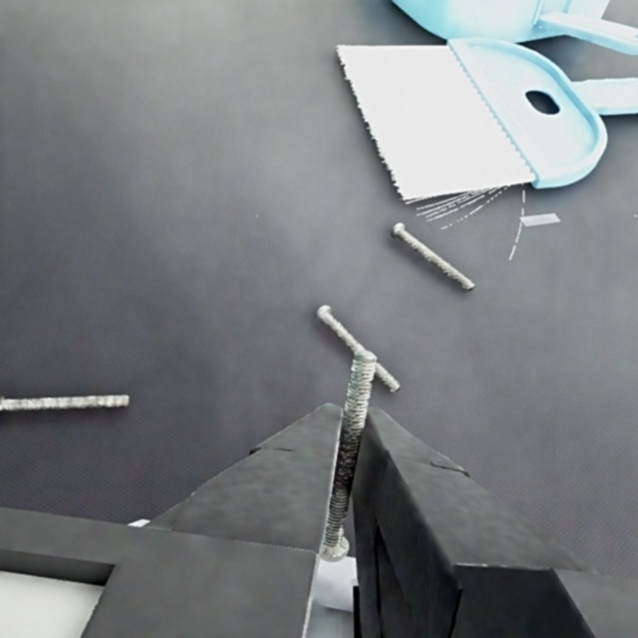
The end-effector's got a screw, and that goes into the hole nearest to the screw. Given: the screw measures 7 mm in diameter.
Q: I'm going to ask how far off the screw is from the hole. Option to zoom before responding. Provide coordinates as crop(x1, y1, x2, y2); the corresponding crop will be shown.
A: crop(260, 390, 500, 630)
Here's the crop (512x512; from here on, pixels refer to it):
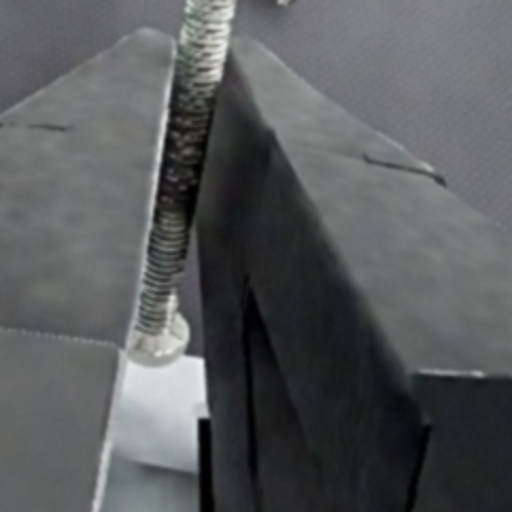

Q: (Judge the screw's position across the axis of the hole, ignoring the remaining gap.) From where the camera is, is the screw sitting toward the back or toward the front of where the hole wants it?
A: front

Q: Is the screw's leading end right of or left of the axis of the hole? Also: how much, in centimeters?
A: 0.86 cm left

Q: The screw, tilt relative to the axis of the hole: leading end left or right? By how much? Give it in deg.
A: 4° left

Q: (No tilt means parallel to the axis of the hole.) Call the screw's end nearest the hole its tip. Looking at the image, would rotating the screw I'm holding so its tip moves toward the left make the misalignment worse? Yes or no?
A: Yes

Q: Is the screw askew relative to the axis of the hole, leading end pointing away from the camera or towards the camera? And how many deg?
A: 26° away

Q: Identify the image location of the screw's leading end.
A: (146, 349)

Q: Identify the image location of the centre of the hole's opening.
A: (234, 415)

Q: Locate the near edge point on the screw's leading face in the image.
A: (141, 376)

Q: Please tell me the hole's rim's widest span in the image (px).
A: 91

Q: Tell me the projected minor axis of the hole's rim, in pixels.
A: 27

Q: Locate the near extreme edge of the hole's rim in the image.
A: (234, 429)

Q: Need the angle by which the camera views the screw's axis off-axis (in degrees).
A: 50

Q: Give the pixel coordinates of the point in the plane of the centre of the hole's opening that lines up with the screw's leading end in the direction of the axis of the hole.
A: (140, 409)
